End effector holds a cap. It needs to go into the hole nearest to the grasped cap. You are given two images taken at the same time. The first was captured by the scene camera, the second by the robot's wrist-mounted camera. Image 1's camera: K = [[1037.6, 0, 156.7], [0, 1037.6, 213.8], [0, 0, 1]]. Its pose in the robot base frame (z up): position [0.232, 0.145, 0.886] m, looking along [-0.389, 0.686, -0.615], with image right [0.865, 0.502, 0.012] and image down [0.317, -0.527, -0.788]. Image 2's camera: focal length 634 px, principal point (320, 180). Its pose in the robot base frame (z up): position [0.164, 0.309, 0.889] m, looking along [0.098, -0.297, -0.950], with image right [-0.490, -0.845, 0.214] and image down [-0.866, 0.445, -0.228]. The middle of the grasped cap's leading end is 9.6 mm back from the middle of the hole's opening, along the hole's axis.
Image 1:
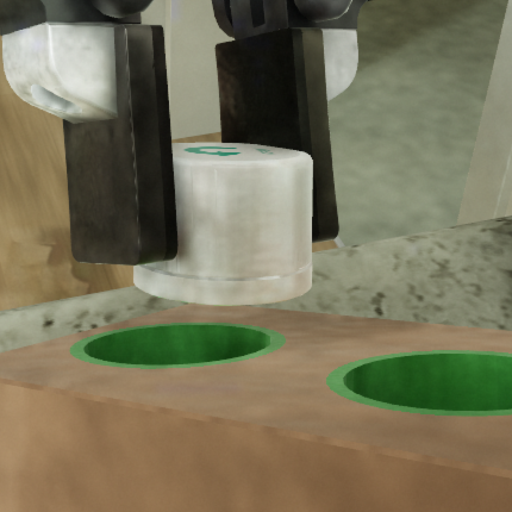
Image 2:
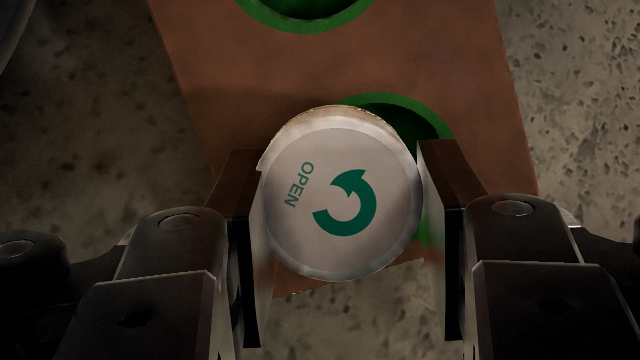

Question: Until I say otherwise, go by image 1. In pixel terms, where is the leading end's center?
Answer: (222, 282)

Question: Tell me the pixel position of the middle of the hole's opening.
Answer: (177, 343)

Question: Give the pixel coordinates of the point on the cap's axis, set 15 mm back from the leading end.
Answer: (224, 197)

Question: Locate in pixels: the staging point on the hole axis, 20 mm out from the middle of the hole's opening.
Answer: (172, 226)

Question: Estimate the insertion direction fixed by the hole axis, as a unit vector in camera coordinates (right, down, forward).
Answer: [0.05, 1.00, 0.09]

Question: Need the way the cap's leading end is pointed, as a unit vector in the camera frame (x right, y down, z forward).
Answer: [-0.02, 0.98, 0.18]

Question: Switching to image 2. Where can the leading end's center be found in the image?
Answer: (336, 177)

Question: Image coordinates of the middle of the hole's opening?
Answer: (376, 173)

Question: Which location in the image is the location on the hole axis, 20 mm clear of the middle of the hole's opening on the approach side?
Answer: (381, 202)

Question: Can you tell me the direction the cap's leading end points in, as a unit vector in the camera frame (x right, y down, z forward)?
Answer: [0.04, -0.17, 0.98]

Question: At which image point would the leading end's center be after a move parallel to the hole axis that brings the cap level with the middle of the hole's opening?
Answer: (337, 165)

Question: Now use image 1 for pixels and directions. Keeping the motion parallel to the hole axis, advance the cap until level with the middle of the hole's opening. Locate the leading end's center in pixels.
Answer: (224, 337)

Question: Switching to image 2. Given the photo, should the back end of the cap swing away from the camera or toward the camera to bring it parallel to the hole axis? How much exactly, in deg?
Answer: Away, 7°

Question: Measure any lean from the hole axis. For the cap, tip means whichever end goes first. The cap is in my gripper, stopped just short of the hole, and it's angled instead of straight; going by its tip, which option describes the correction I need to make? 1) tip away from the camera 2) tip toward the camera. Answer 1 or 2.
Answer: 2

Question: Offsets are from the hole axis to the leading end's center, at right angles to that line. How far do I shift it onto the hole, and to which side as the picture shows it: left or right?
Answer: 8.5 mm to the right

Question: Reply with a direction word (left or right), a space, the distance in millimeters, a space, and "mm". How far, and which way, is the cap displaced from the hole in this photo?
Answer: left 8.5 mm

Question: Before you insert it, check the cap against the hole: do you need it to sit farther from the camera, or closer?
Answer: Farther

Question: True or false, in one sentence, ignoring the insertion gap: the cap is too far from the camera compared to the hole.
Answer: False, it is not too far from the camera.

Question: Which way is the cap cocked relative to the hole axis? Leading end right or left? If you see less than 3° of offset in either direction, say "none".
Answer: none

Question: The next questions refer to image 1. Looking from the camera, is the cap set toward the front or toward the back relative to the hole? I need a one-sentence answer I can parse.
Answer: It is set toward the back.

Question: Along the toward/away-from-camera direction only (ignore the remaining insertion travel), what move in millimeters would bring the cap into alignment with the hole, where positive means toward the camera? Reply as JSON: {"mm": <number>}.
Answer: {"mm": 3.4}
